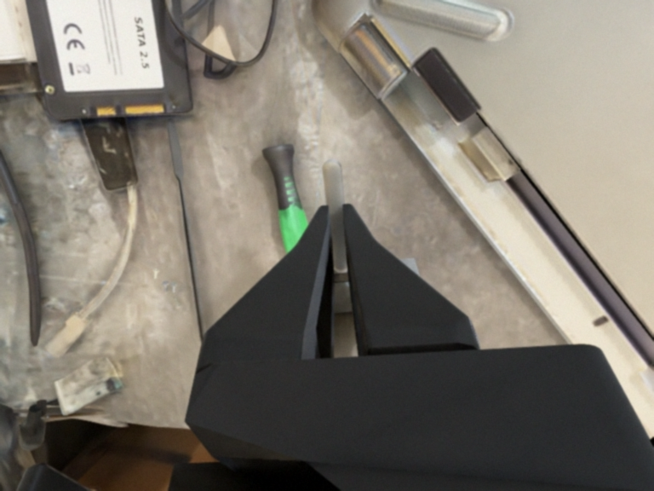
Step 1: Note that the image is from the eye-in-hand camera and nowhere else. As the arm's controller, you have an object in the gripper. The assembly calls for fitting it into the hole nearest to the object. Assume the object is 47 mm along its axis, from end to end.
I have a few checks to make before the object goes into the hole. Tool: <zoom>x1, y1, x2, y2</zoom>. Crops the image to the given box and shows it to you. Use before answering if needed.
<zoom>280, 210, 380, 310</zoom>
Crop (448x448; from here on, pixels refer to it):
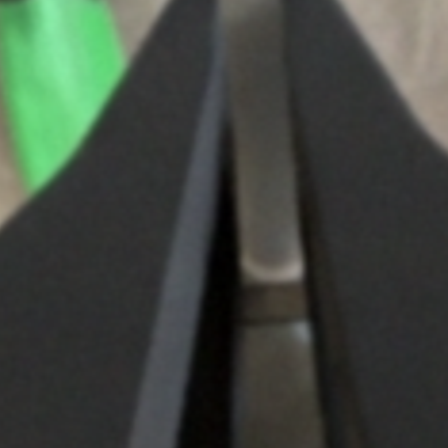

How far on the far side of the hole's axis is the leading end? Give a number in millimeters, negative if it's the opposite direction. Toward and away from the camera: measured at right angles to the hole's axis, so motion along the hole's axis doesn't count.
2.2

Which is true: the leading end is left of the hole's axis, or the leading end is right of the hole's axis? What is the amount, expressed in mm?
left, 0.2 mm

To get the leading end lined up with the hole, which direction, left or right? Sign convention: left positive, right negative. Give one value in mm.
-0.2

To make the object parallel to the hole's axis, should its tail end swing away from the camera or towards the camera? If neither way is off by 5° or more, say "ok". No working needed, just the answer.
ok

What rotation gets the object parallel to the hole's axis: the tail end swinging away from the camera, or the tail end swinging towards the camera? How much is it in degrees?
away, 1°

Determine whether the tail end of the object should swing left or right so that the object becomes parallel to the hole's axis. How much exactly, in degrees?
left, 1°
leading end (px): [277, 282]
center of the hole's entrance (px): [282, 302]
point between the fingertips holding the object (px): [255, 40]
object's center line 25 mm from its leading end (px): [254, 37]
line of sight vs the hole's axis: 51°
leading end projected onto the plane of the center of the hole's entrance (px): [278, 286]
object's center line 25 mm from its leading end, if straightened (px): [248, 36]
